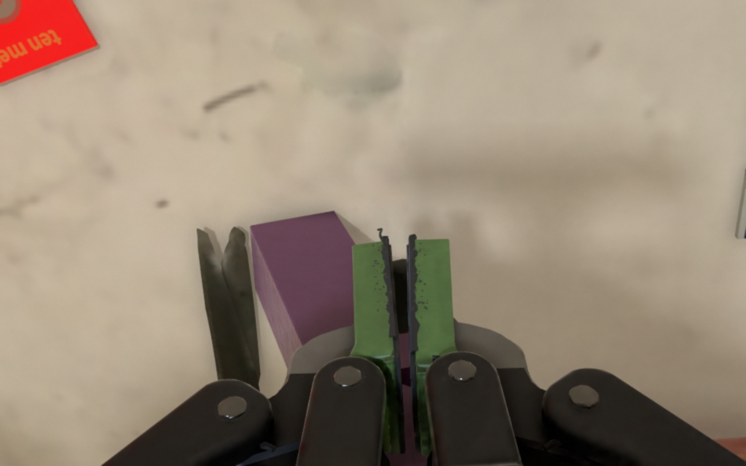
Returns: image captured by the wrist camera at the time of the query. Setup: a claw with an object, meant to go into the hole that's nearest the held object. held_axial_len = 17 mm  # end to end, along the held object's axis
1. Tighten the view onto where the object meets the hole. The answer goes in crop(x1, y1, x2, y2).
crop(290, 220, 500, 430)
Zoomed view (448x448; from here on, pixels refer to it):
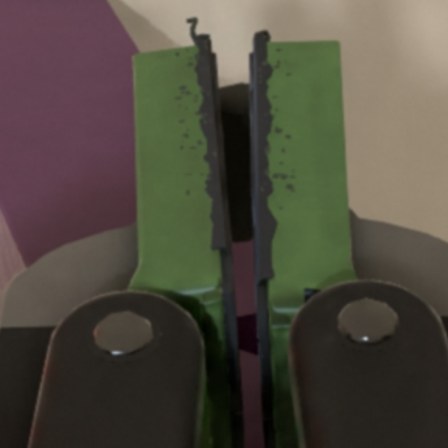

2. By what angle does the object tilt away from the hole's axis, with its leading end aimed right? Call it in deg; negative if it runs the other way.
0

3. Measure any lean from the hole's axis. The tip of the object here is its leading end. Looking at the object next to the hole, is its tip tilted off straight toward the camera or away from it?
Its tip is tilted off toward the camera.

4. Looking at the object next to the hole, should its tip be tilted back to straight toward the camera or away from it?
Its tip should be tilted back away from the camera.

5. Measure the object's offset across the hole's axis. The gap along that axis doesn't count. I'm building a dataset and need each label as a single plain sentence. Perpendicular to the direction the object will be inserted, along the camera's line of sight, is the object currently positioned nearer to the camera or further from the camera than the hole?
It is positioned nearer to the camera.

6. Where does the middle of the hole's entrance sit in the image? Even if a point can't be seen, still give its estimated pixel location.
(256, 333)

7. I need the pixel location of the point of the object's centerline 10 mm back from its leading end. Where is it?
(239, 152)

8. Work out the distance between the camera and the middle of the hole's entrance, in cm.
18.1 cm

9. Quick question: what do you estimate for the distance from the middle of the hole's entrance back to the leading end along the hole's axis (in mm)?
15.7

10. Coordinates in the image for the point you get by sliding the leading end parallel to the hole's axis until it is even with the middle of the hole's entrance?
(231, 342)
